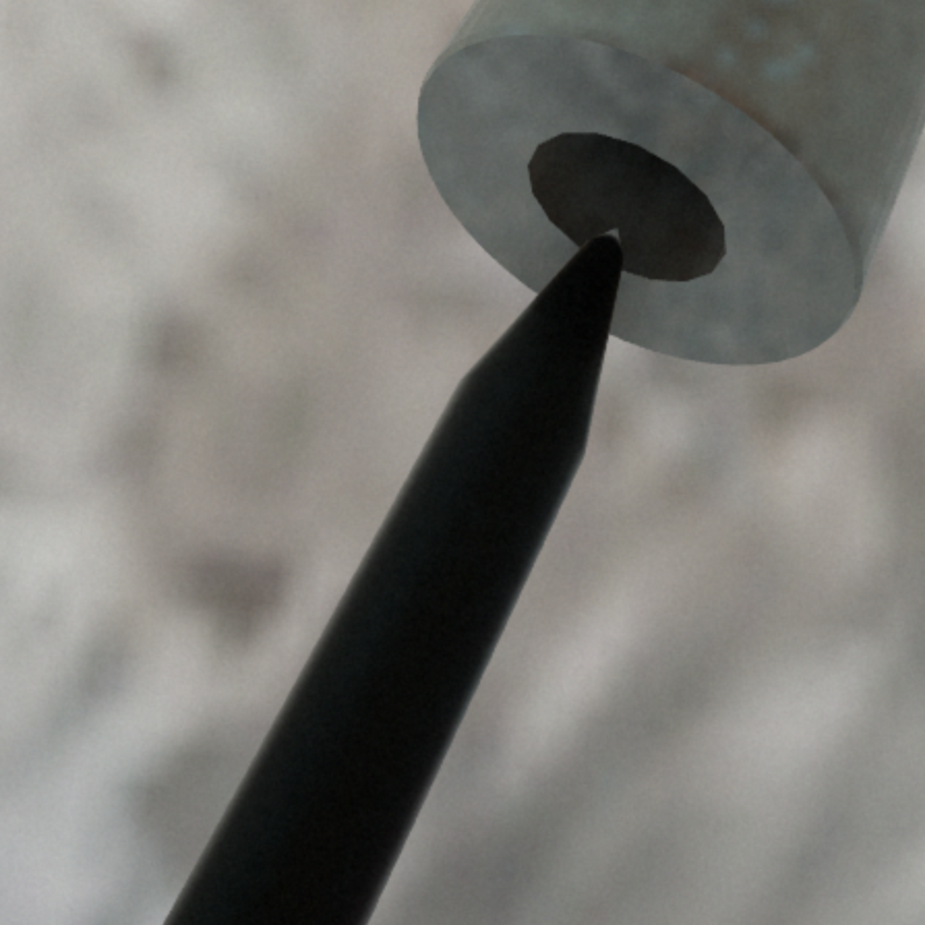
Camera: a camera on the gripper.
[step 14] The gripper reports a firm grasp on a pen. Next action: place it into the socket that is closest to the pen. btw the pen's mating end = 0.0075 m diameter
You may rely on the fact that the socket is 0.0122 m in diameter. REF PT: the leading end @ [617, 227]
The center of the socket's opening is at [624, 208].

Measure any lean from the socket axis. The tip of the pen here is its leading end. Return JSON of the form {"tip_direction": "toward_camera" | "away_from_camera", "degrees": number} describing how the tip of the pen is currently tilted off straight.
{"tip_direction": "away_from_camera", "degrees": 4}

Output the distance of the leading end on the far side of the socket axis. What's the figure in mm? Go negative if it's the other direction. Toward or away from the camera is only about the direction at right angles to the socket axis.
2

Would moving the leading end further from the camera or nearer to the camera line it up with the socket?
nearer

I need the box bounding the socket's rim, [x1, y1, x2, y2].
[527, 132, 725, 281]

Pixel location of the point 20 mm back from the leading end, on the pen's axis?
[468, 522]

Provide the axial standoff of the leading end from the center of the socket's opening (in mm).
0

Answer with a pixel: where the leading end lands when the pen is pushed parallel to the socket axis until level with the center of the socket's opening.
[619, 222]

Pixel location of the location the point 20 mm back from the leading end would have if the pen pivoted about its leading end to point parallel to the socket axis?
[460, 530]
